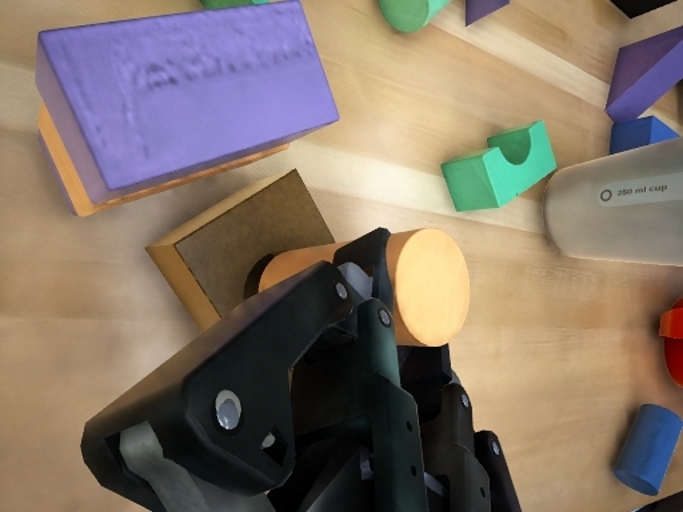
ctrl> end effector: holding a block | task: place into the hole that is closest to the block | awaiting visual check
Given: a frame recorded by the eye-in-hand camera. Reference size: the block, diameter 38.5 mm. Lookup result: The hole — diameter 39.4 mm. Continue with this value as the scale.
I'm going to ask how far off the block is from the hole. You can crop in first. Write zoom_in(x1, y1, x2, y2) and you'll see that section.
zoom_in(240, 140, 530, 430)
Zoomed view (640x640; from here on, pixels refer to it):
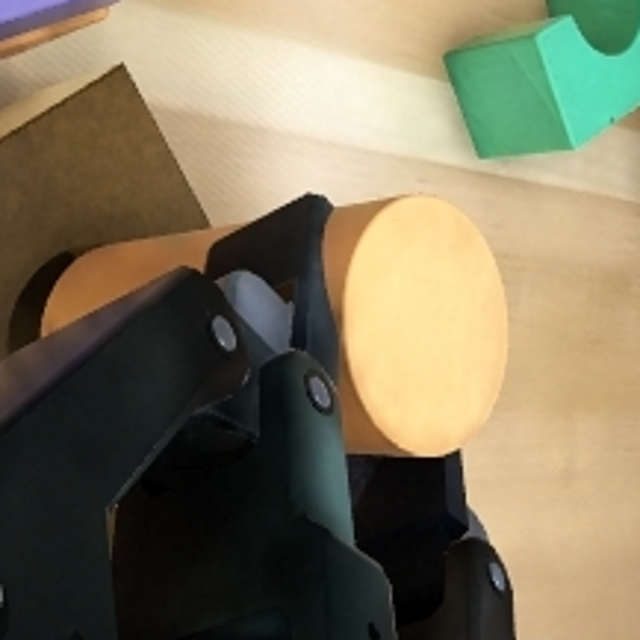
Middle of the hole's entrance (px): x=98, y=339
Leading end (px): x=122, y=340
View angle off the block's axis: 36°
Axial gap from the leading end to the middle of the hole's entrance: 0.0093 m
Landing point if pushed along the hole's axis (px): x=100, y=338
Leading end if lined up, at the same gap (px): x=120, y=341

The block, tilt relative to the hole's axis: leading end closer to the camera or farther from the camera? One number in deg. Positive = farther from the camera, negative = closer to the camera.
-7

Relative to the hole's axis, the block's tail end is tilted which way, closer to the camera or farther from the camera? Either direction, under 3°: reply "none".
Farther

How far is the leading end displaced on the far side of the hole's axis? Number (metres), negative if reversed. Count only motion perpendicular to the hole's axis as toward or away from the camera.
0.0004
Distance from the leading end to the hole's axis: 0.0005 m
